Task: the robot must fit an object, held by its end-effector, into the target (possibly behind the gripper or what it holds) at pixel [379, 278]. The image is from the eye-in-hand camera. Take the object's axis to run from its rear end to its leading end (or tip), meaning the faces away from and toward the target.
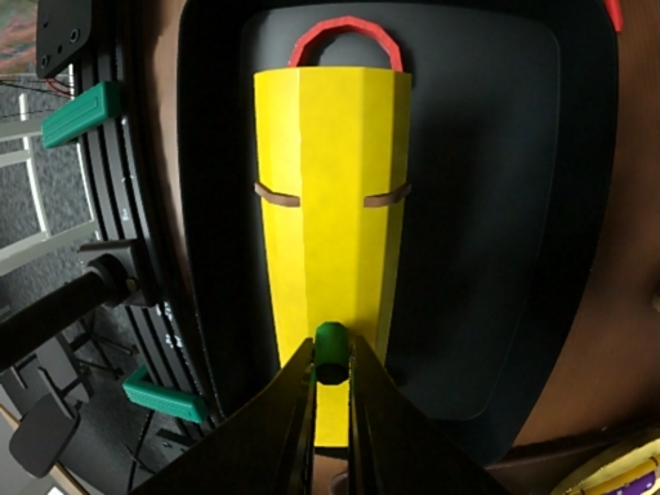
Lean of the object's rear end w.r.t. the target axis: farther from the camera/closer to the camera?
Farther
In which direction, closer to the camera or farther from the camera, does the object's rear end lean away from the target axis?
Farther
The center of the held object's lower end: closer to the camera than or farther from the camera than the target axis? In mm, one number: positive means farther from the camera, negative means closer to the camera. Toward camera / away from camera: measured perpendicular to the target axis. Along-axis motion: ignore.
4.1
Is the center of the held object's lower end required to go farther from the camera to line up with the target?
No
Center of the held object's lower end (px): (332, 296)
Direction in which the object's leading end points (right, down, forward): [0.02, -0.46, 0.89]
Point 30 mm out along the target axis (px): (371, 317)
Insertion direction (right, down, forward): [0.23, -0.34, 0.91]
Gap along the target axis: 18.3 mm
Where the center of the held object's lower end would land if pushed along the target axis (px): (342, 275)
